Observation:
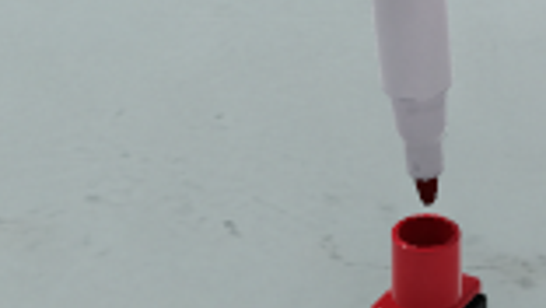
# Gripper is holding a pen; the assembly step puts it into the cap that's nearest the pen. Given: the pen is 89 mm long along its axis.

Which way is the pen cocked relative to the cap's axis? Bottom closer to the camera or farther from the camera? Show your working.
If it were straight, the pen would be seen about 58° from end-on
It's seen about 55° from end-on
Its top leans 58 - 55 = 3° closer to the camera, so its bottom points farther from the camera
Answer: farther

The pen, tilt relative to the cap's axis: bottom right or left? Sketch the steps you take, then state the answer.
Bottom at (428,202)
20 mm back along its center line: (415,70)
If it were straight, that would be at (426,65)
The difference has a component of 11.0 px left
At about 8.11 px/mm, that's 11.0 / 8.11 = 1.4 mm
Its top leans asin(1.4 / 20) = 4° that way, so its bottom points right
Answer: right

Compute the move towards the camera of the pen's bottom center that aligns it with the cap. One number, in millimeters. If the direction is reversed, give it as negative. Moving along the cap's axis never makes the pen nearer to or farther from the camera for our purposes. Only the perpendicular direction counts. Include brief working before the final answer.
Bottom at (428,202), cap at (425,231)
Gap along the axis ≈ 2.7 mm
Pushed straight in, it lands at (428,219)
Its miss has a component of 11.8 px farther from the camera
Scale that way ≈ 4.08 px/mm
Offset = 11.8 / 4.08 = 2.9 mm
Answer: 2.9

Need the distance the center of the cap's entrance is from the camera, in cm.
18.0 cm

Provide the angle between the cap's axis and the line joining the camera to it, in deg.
57 deg

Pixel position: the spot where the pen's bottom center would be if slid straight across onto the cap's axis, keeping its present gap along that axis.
(425,214)
